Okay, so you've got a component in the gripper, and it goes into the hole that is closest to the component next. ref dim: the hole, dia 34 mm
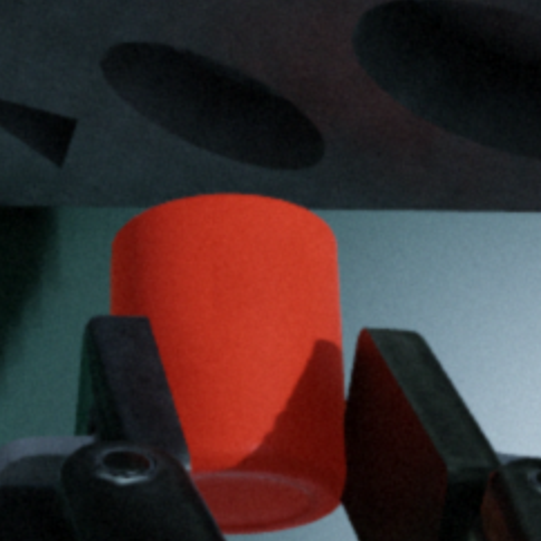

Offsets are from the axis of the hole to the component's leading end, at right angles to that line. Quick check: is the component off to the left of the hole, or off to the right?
It's off to the right.

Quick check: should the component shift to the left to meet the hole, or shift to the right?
It should shift to the left.

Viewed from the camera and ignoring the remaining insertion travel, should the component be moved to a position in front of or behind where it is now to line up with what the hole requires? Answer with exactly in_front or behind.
behind

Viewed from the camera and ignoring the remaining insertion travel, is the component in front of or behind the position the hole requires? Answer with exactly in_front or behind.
in_front

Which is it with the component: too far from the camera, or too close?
Too close to the camera, 7 mm.

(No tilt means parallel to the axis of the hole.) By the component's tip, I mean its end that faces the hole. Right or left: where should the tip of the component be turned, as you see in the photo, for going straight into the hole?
right

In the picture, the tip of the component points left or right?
left

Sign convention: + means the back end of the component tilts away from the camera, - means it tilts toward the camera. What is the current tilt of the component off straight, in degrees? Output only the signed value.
-15
